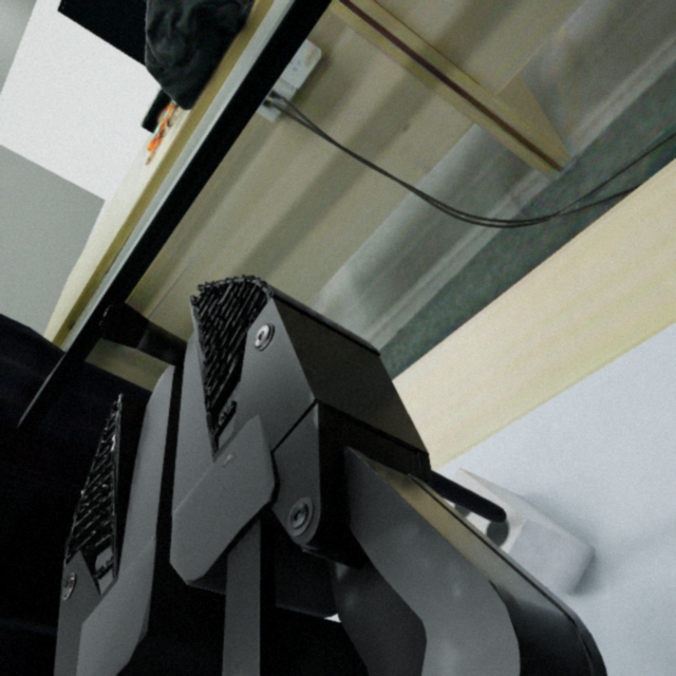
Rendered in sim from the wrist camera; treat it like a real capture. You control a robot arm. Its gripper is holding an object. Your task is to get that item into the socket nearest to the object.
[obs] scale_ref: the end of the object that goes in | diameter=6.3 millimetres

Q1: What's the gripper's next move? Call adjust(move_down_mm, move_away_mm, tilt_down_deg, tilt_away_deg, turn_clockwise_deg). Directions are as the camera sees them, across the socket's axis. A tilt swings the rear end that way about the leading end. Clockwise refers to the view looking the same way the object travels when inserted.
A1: adjust(5.4, 3.6, 3, 2, 0)

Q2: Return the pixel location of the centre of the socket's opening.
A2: (497, 532)

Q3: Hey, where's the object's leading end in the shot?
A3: (503, 518)

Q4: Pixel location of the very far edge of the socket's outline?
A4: (487, 527)

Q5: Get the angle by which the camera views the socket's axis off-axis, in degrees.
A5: 46

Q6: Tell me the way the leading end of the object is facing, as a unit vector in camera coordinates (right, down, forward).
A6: [0.77, 0.46, 0.44]

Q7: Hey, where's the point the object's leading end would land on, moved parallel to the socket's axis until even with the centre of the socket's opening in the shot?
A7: (509, 520)

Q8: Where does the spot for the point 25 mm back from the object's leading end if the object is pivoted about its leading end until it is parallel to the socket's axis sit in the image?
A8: (451, 495)
